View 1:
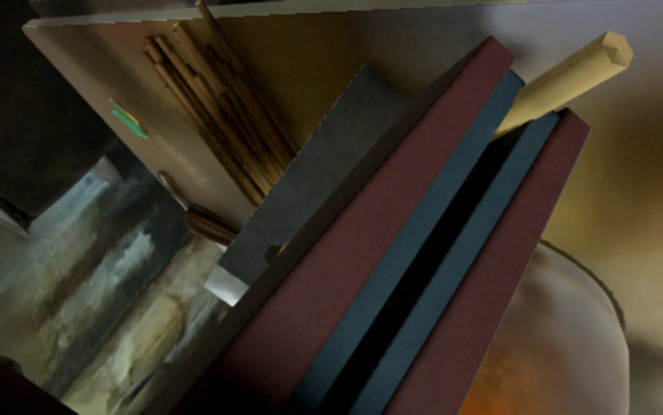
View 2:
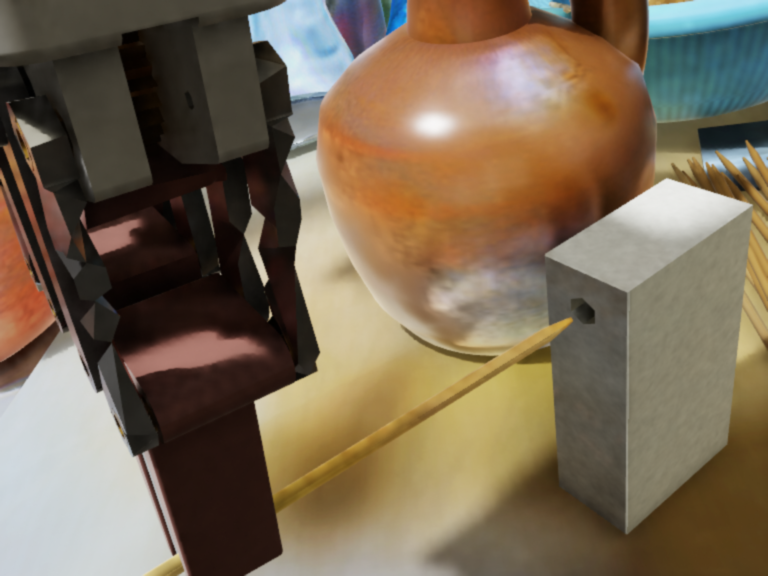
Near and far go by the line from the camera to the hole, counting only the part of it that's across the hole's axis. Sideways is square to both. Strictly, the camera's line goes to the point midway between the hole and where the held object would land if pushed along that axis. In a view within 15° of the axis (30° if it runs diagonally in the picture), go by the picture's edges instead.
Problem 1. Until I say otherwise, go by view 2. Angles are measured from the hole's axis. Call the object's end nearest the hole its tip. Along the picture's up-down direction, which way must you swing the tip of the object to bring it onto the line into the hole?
Upward
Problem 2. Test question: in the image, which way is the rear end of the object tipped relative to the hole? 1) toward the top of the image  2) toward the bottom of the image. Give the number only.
1
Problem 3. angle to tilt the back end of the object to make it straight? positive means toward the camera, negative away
+2.9°
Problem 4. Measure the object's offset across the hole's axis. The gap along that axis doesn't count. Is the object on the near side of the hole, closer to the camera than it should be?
Yes
